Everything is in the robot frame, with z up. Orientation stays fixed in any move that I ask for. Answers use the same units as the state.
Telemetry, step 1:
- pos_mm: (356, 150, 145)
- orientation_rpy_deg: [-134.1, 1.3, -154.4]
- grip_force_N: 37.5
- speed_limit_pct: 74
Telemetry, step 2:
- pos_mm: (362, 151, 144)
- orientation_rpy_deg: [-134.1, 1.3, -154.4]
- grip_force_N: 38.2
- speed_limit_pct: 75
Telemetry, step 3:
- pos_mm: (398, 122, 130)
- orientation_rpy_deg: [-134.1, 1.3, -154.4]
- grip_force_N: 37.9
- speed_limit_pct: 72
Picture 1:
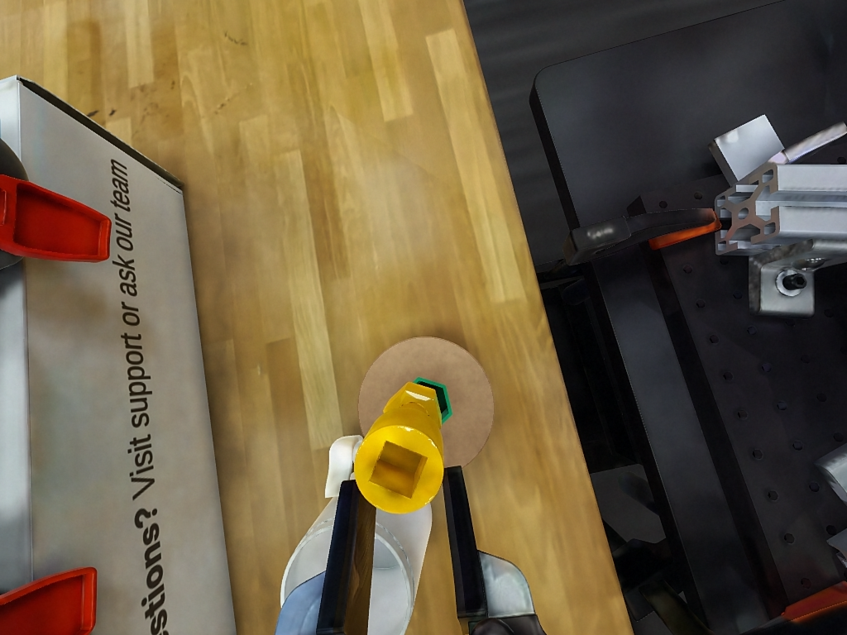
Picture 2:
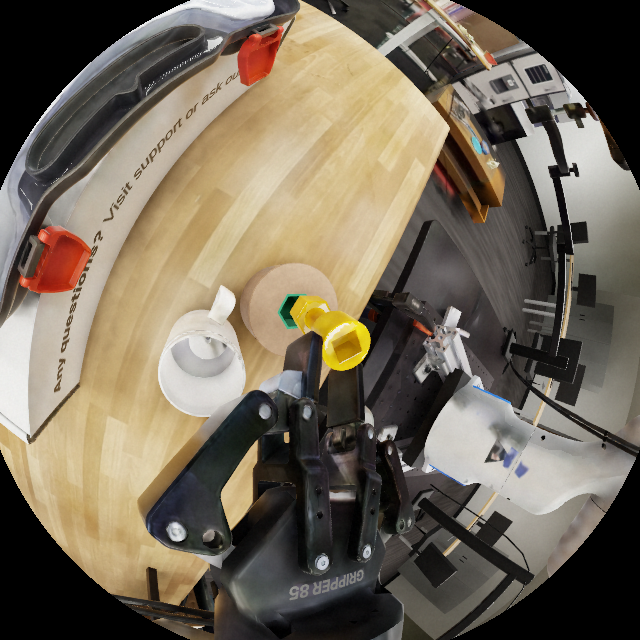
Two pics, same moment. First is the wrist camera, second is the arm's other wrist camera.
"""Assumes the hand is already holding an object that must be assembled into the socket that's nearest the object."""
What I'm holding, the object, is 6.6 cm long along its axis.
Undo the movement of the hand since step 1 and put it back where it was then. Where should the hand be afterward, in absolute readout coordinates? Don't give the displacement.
(356, 150, 145)
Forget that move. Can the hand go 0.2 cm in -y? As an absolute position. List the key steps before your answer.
Now at (398, 122, 130)
Move by (0, -2, 0)
x: 398 + 0 = 398
y: 122 - 2 = 120
z: 130 + 0 = 130
Answer: (398, 120, 130)
